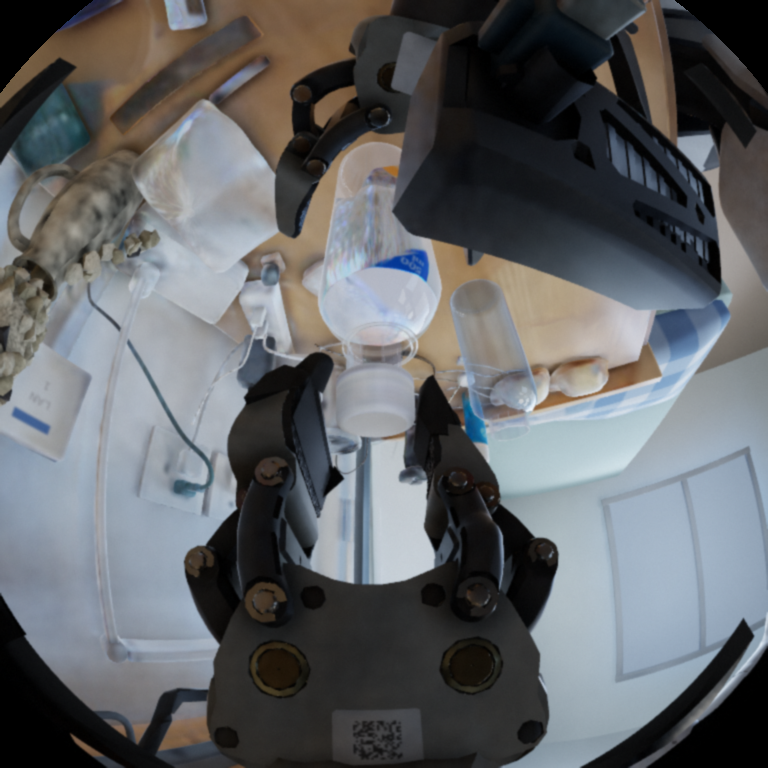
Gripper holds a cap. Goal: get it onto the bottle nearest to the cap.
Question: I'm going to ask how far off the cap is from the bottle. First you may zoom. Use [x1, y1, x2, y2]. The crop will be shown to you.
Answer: [300, 310, 440, 450]
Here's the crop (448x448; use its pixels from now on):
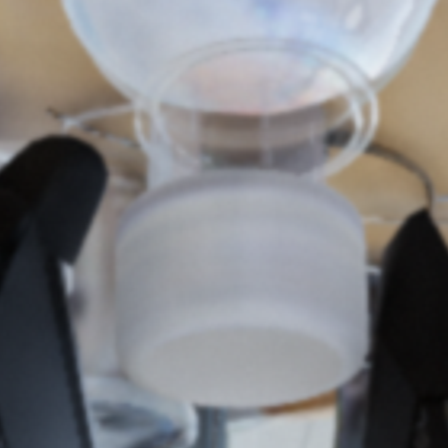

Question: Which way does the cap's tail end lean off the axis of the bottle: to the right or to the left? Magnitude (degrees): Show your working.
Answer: Leading end at (240, 234)
10 mm back along its center line: (241, 309)
If it were straight, that would be at (241, 308)
The difference has a component of 0.3 px to the right
At about 8.62 px/mm, that's 0.3 / 8.62 = 0.0 mm
Its tail end leans asin(0.0 / 10) = 0° that way
Answer: 0 degrees

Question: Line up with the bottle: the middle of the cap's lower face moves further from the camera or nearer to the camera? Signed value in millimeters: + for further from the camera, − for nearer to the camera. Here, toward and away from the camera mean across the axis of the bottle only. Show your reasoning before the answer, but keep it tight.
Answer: Leading end at (240, 234), bottle at (239, 214)
Gap along the axis ≈ 7.4 mm
Pushed straight on, it lands at (239, 183)
Its miss has a component of 30.4 px nearer to the camera
Scale that way ≈ 4.27 px/mm
Offset = 30.4 / 4.27 = 7.1 mm
Answer: 7.1
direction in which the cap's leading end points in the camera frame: [-0.03, -0.87, 0.49]
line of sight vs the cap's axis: 61 degrees
